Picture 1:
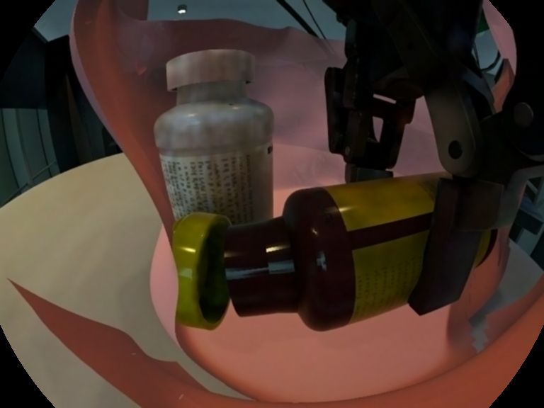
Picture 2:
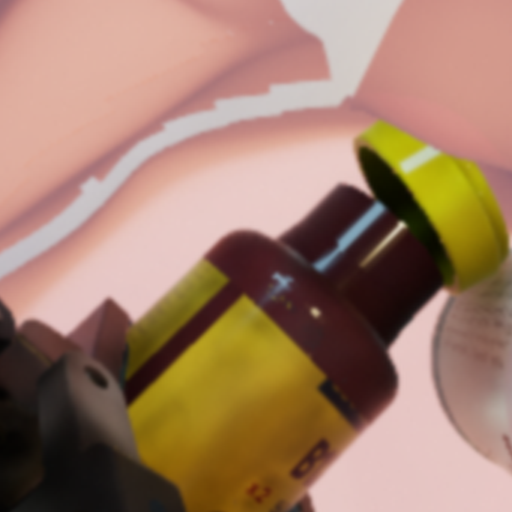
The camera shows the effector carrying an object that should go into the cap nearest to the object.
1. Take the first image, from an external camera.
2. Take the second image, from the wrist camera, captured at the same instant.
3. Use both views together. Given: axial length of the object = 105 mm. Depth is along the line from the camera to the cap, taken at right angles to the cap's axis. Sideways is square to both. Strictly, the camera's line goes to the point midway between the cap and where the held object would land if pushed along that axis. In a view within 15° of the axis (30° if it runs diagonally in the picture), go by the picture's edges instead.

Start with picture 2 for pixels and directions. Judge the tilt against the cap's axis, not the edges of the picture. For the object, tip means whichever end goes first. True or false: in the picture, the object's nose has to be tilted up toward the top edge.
False
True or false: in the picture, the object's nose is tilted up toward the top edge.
True
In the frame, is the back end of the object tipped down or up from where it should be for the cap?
down
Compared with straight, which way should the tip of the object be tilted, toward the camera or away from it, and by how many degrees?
Toward the camera, 6°
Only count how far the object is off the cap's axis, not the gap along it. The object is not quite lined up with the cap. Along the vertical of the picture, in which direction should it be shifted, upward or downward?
Upward
